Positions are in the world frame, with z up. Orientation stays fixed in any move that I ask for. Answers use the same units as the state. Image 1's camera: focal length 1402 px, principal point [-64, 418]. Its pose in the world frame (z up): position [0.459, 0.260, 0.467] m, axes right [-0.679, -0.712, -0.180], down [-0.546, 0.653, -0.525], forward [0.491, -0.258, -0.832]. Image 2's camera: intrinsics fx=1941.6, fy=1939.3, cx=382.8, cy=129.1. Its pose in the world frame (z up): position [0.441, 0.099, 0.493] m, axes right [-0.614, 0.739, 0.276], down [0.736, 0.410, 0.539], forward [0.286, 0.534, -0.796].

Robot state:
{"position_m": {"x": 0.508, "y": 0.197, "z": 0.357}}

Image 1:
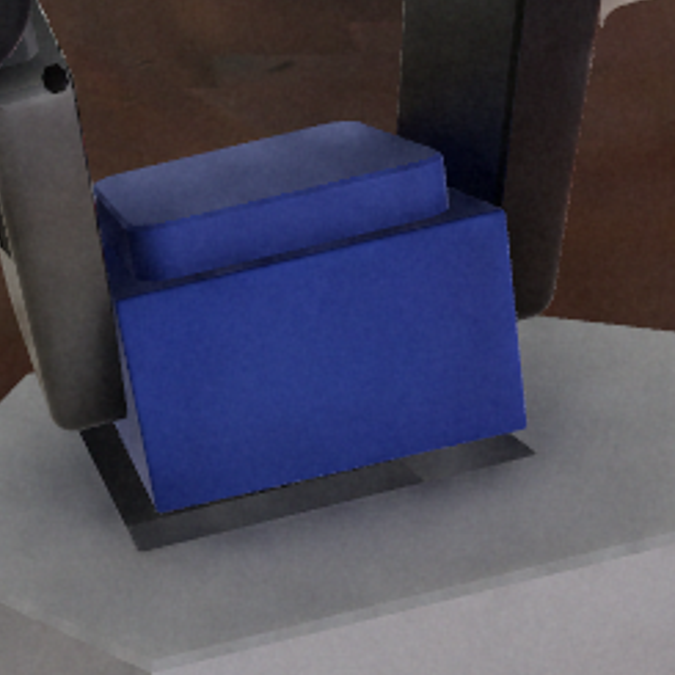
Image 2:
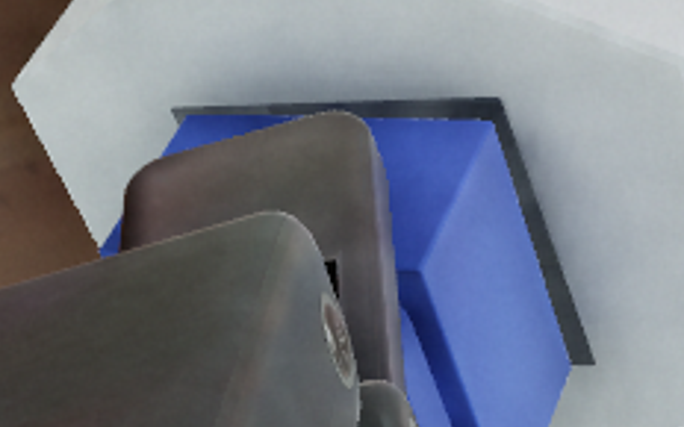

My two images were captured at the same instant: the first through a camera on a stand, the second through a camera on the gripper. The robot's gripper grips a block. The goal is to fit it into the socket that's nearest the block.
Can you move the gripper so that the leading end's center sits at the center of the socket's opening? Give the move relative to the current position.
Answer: {"x": 0.000, "y": 0.002, "z": -0.002}
